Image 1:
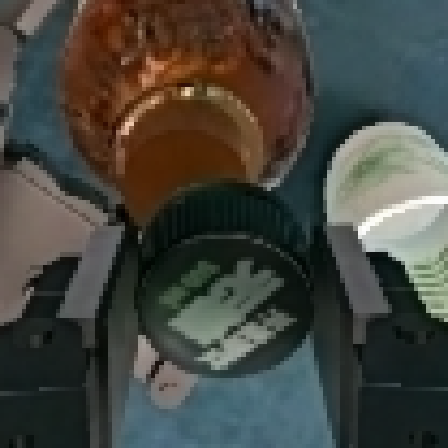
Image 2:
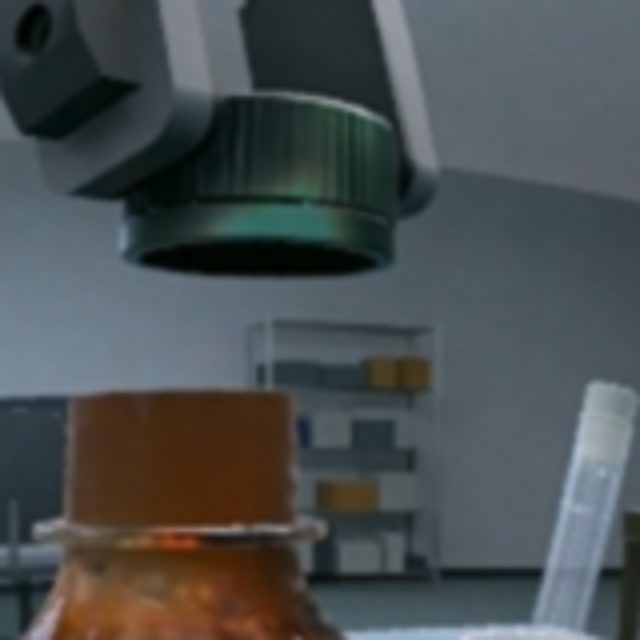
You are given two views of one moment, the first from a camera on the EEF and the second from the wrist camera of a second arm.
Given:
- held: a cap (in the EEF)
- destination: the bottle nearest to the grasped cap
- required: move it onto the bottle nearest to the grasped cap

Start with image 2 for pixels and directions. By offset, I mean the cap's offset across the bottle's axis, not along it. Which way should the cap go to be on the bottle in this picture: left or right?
left

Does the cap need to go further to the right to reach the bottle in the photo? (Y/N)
N

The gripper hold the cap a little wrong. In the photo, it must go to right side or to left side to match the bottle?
Left side

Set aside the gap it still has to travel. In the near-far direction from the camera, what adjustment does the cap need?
Move it nearer the camera.

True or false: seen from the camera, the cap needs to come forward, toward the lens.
True

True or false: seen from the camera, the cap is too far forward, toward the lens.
False

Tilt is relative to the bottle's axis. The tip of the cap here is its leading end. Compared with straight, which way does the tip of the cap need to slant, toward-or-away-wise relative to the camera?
Toward the camera

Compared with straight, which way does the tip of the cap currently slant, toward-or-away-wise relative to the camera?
Away from the camera
